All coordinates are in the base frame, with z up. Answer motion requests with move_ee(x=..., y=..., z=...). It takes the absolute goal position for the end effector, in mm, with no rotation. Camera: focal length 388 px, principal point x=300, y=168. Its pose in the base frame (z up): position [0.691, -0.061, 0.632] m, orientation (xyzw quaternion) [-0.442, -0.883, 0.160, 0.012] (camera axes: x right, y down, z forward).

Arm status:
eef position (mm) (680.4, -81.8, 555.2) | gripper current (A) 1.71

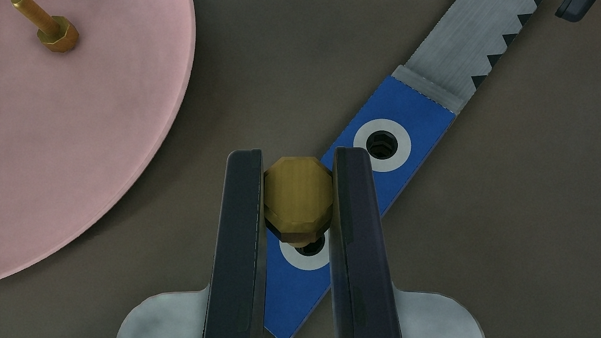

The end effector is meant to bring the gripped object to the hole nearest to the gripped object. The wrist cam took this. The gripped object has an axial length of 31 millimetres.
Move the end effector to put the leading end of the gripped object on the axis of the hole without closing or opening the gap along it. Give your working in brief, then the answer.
Now at (680.4, -81.8, 555.2)
Move by (-1.8, -2.5, 0.0)
x: 680.4 - 1.8 = 678.6
y: -81.8 - 2.5 = -84.3
z: 555.2 + 0.0 = 555.2
So: move_ee(x=678.6, y=-84.3, z=555.2)
